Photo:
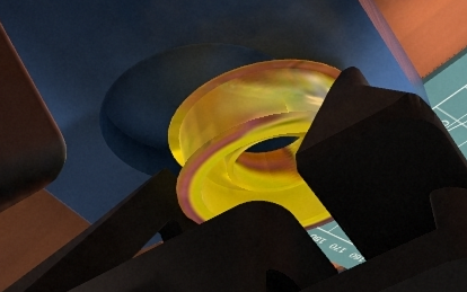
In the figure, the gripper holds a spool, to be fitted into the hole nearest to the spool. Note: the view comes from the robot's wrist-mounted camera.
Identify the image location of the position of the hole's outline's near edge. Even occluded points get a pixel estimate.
(190, 44)

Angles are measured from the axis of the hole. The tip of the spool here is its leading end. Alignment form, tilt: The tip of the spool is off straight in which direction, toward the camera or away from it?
The tip is off straight by 4° toward the camera.

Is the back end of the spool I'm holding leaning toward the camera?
No.

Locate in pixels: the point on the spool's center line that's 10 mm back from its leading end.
(274, 159)

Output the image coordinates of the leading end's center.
(267, 126)

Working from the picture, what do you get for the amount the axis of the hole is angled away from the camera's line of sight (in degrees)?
48

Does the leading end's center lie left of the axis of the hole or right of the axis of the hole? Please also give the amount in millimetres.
15.2 mm right

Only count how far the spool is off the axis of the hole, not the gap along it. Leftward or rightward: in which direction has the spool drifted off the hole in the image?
Rightward

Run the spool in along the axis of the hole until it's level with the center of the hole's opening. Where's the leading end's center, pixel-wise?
(264, 113)

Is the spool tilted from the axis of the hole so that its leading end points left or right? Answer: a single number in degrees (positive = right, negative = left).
-3

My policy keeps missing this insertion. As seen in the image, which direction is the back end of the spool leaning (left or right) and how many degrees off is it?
Right, 3 degrees

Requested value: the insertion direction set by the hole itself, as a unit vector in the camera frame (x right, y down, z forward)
[-0.09, -0.77, 0.63]

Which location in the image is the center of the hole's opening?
(203, 118)

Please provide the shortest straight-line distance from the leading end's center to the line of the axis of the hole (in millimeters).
15.2
